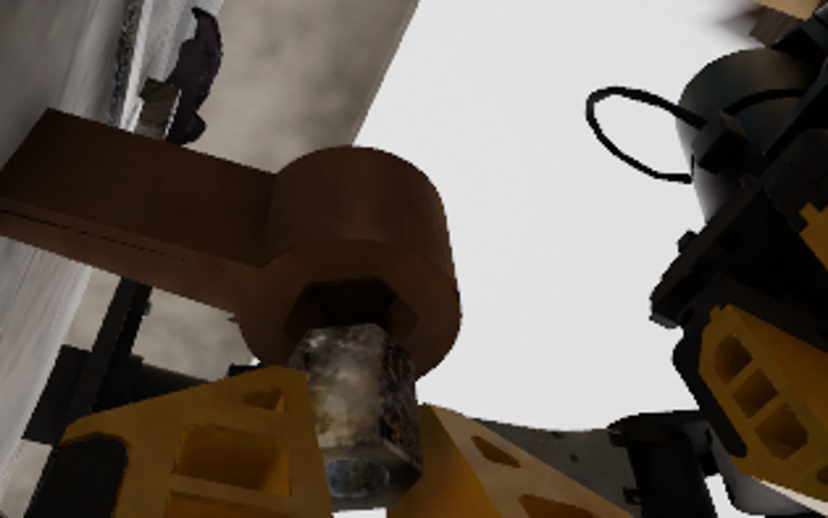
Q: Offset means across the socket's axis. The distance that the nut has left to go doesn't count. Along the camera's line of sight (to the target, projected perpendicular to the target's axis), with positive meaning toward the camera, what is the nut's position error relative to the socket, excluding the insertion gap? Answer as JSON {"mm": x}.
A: {"mm": -6}
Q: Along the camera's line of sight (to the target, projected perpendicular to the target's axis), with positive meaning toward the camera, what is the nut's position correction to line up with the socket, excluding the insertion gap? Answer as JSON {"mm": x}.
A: {"mm": 6}
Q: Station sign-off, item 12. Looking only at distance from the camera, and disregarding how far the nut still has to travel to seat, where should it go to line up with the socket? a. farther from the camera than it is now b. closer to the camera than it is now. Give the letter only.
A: b
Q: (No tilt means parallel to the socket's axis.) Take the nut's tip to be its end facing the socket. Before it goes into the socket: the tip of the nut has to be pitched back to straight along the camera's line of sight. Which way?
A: Away from the lens
